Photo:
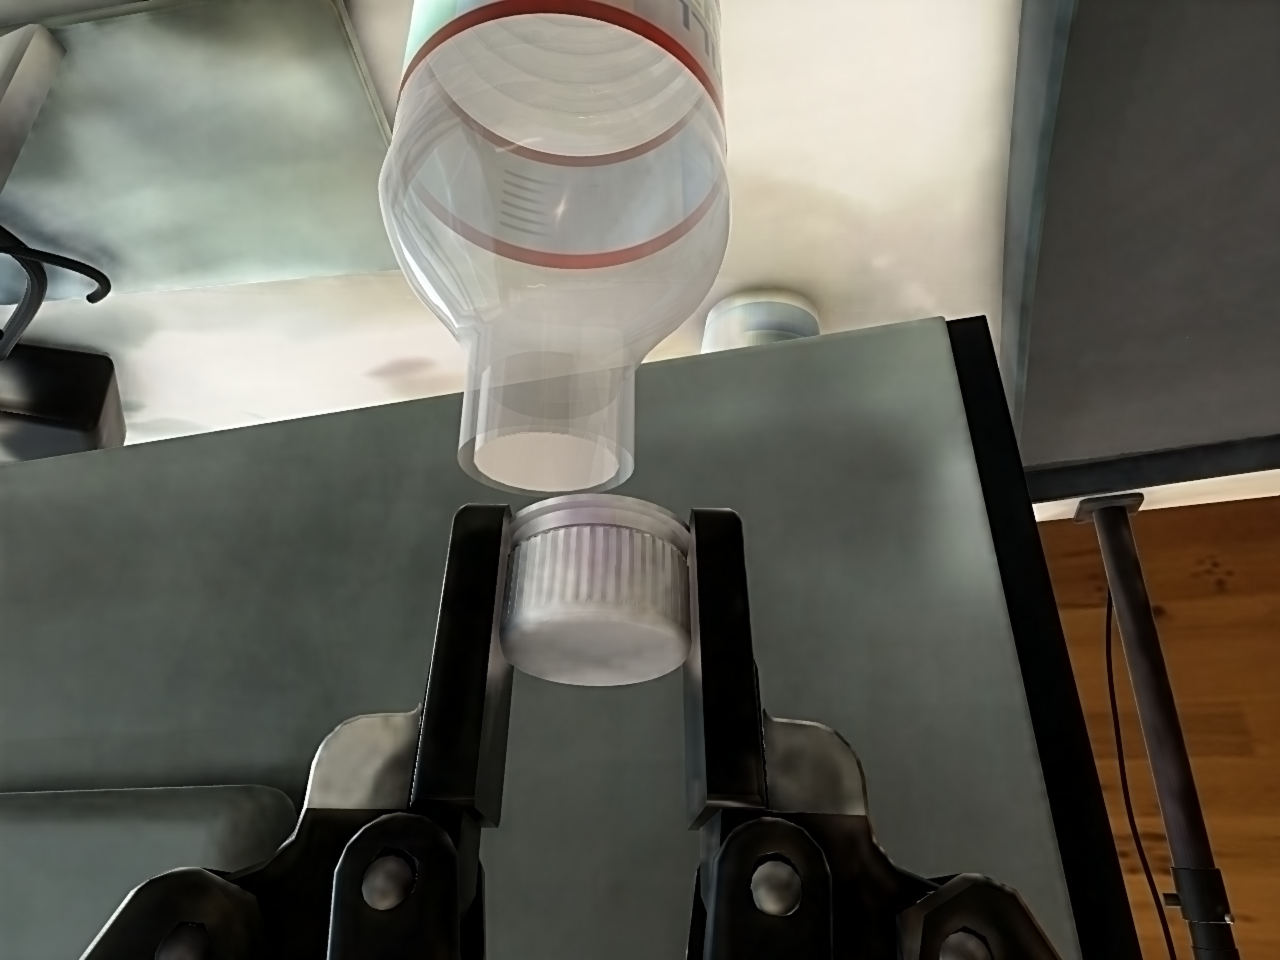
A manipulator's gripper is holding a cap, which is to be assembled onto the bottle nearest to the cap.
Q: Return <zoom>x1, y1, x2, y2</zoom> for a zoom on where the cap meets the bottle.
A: <zoom>390, 370, 890, 870</zoom>
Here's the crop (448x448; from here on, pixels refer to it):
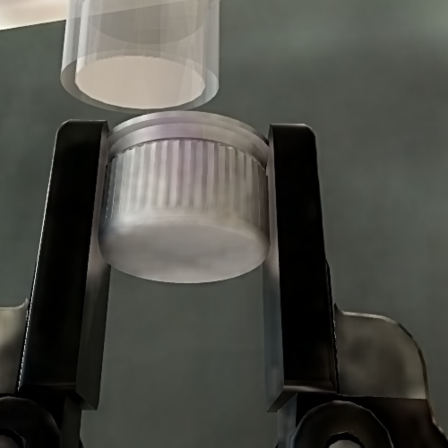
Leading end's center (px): (186, 155)
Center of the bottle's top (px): (140, 85)
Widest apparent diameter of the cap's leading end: 175 px
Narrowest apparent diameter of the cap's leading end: 86 px
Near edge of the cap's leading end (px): (191, 107)
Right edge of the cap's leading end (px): (272, 159)
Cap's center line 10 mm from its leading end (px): (184, 214)
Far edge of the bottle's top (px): (141, 109)
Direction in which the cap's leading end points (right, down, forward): [0.00, -0.83, 0.56]
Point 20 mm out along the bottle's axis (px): (134, 198)
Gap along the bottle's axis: 14.3 mm
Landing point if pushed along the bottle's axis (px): (188, 73)
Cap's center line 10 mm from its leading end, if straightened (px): (185, 218)
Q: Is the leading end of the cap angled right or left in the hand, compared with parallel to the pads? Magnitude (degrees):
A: 0°
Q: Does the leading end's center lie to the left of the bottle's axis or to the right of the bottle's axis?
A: Right
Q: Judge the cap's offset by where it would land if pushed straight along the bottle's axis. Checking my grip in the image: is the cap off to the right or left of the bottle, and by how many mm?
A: Right, 8.0 mm
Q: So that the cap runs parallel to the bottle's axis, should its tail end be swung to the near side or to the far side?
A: Far side
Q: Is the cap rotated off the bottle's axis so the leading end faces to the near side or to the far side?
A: Far side
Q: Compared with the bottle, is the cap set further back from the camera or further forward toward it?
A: Further forward
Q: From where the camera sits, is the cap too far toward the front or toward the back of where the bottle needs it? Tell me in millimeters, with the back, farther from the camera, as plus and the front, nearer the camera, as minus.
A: -5.5 mm
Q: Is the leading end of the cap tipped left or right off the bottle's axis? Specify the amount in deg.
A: 1° right
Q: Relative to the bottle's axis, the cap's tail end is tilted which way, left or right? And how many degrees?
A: 1° left
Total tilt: 11°
